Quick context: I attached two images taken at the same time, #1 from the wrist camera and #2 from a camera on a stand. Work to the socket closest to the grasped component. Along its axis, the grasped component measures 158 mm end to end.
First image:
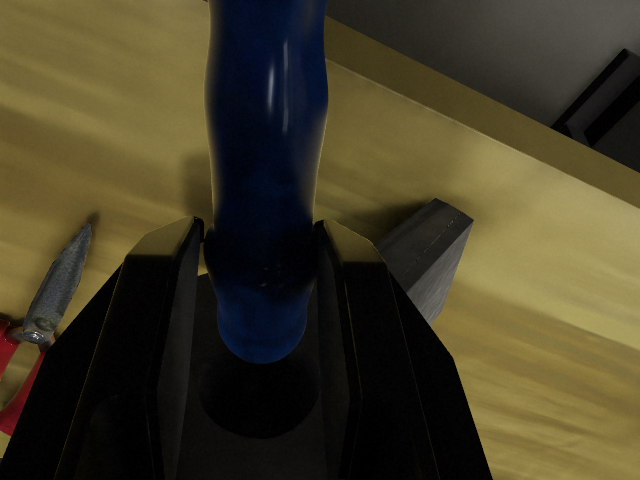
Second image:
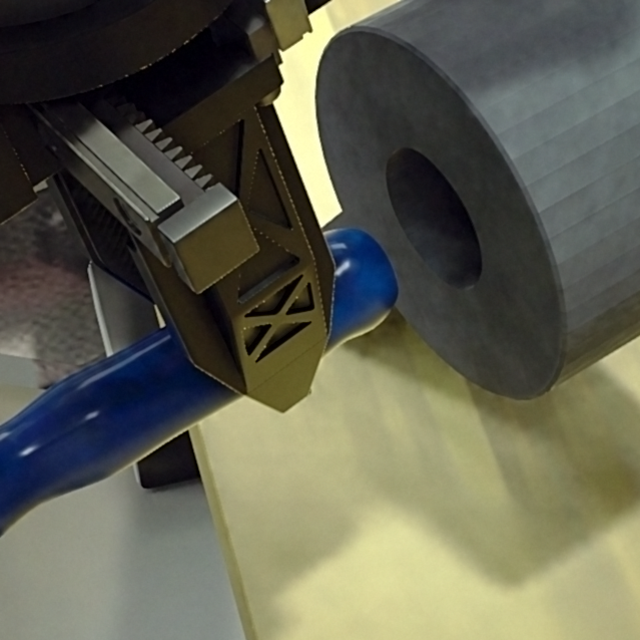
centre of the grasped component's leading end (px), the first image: (261, 337)
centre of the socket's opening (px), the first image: (259, 381)
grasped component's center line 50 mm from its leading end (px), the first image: (266, 149)
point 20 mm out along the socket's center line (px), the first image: (260, 329)
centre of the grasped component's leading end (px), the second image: (376, 264)
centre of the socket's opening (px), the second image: (433, 219)
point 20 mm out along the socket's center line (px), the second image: (340, 270)
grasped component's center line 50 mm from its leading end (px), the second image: (133, 401)
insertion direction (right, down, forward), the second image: [0.78, -0.47, 0.41]
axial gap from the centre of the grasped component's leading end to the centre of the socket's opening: 12.6 mm
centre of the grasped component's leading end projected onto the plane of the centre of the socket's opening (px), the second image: (433, 232)
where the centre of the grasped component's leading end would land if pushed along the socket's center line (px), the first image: (261, 369)

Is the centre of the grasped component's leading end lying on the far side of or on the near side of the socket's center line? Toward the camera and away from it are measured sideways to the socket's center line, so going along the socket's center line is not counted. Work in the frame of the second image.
far side

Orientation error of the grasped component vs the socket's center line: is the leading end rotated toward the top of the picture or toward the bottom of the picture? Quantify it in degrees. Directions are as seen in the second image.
0°
